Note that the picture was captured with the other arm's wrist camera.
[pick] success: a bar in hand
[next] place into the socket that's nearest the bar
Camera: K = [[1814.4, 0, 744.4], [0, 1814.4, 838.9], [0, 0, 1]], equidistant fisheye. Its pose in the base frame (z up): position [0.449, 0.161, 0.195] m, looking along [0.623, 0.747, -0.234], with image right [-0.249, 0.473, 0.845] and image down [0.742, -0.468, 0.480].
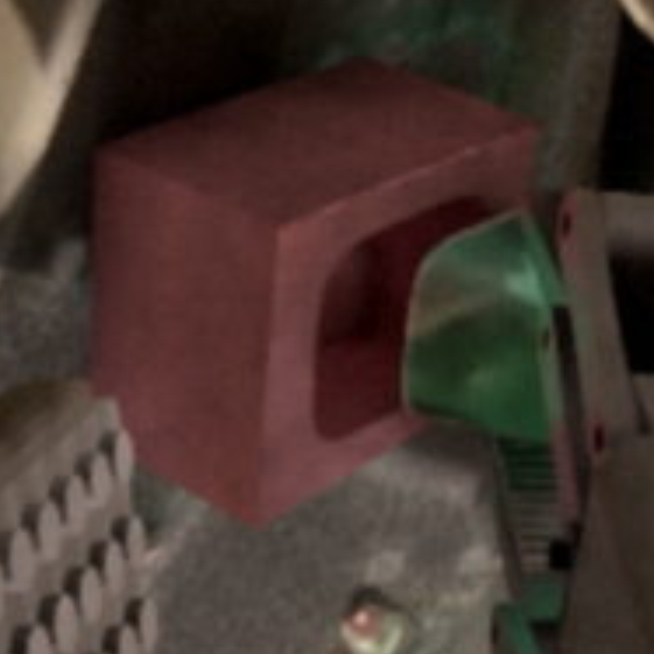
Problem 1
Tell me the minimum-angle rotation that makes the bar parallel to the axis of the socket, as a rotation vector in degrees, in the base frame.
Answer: [-3, 0, 0]

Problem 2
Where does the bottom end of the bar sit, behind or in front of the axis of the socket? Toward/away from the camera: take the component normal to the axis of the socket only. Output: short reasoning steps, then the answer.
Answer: Leading end at (484, 307), socket at (401, 318)
Gap along the axis ≈ 6.4 mm
Pushed straight in, it lands at (458, 296)
Its miss has a component of 41.2 px away from the viewer
Scale that way ≈ 2.57 px/mm
Offset = 41.2 / 2.57 = 16.0 mm
So: behind

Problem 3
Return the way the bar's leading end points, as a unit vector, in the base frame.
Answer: [-0.01, 0.05, -1.00]

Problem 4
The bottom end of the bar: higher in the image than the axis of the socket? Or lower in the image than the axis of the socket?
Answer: higher

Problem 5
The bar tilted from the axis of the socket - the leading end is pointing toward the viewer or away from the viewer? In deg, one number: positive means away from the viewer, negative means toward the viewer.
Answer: 2

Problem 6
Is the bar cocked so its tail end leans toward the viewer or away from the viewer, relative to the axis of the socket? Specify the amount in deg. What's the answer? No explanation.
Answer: toward, 2°

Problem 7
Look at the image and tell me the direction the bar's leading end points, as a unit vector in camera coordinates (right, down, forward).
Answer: [-0.82, -0.51, 0.27]

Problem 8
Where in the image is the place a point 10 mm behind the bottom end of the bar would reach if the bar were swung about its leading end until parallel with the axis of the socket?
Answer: (525, 326)

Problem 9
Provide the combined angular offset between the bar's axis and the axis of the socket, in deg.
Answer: 3°
